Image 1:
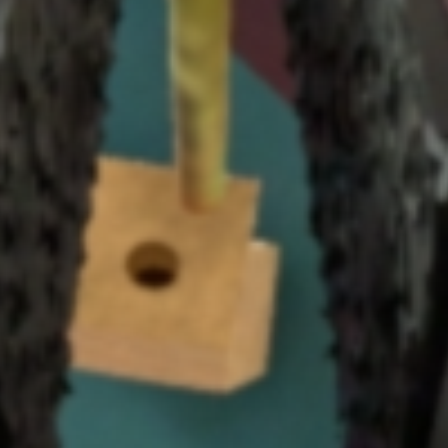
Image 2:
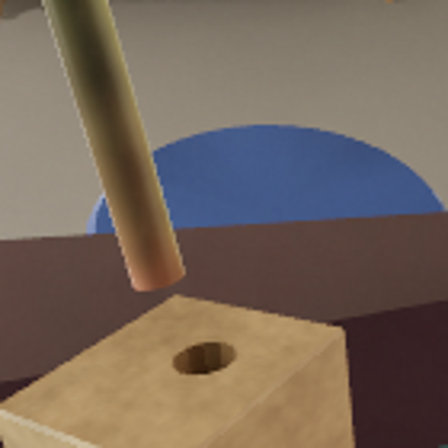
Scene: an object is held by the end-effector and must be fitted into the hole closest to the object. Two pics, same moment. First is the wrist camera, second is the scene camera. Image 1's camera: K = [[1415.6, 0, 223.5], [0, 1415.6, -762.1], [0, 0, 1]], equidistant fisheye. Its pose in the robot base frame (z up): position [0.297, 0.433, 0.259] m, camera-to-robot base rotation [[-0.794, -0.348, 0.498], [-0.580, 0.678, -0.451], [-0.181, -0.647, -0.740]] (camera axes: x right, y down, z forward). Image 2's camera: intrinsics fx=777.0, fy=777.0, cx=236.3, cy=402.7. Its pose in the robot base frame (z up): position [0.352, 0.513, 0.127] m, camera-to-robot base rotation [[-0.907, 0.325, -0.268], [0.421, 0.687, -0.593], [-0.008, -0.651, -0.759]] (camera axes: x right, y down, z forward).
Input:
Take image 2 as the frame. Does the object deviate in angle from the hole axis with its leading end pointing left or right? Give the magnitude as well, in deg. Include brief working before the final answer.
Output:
Leading end at [159, 279]
20 mm back along its center line: [104, 94]
If it were straight, that would be at [119, 93]
The difference has a component of 15.0 px left
At about 10.08 px/mm, that's 15.0 / 10.08 = 1.5 mm
Its rear end leans asin(1.5 / 20) = 4° that way, so its leading end points right
Final answer: right, 4°

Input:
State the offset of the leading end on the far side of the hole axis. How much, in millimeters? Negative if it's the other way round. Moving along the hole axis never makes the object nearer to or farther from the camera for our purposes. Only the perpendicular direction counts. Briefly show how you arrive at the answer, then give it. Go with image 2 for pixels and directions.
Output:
Image 2: leading end at [159, 279], hole at [204, 358]
Image 1: leading end at [200, 194], hole at [152, 265]
Let g be the gap along the axis, d the offset away from image 2's camera, and s the offset to the right in image 2
s ≈ -3.1 mm
In image 2 it looks 9.6 mm out along the axis: 0.88 g + 0.47 d + 0.01 s = 9.6
In image 1 it looks 6.8 mm across the axis (right is positive): 0.85 d + 0.52 s = 6.8
Solving: g = 5.7 mm, d = 9.9 mm
Final answer: 9.9

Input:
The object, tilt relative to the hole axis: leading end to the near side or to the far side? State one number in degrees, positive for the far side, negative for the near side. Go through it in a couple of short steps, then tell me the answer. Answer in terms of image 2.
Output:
If it were straight, the object would be seen about 68° from end-on
It's seen about 72° from end-on
Its rear end leans 72 - 68 = 4° to the far side, so its leading end points to the near side
Final answer: -4
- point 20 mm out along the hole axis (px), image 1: [149, 223]
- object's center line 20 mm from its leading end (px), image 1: [201, 131]
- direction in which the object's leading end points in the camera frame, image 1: [-0.02, 0.88, 0.47]
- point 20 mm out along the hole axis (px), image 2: [168, 169]
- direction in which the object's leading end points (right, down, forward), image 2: [0.23, 0.85, 0.48]
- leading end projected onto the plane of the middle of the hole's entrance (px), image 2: [169, 324]
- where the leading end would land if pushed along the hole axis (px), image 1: [200, 207]
